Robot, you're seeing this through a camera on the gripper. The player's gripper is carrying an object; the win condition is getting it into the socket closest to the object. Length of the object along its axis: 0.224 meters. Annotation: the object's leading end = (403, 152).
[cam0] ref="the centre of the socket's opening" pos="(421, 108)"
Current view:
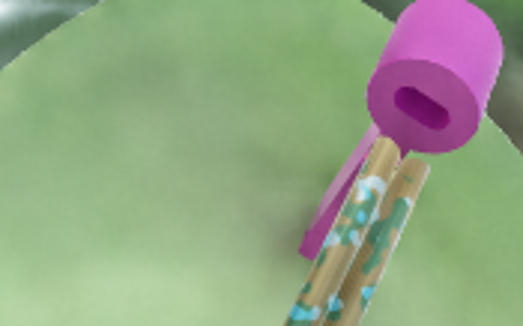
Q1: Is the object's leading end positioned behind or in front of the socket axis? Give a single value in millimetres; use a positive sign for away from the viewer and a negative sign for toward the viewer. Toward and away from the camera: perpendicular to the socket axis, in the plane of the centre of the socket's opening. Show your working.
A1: Leading end at (403, 152), socket at (421, 108)
Gap along the axis ≈ 22.3 mm
Pushed straight in, it lands at (430, 88)
Its miss has a component of 21.9 px toward the viewer
Scale that way ≈ 3.35 px/mm
Offset = 21.9 / 3.35 = 6.5 mm
So: -6.5

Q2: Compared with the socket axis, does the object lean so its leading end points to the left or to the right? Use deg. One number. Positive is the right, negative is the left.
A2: 2

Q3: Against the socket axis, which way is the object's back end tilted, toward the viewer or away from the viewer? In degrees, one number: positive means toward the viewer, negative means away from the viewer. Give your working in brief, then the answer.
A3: Leading end at (403, 152)
30 mm back along its center line: (351, 261)
If it were straight, that would be at (362, 252)
The difference has a component of 14.6 px away from the viewer
At about 3.06 px/mm, that's 14.6 / 3.06 = 4.8 mm
Its back end leans asin(4.8 / 30) = 9° that way, so its leading end points toward the viewer
So: -9
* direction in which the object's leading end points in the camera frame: [0.38, -0.84, 0.38]
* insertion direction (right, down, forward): [0.31, -0.80, 0.52]
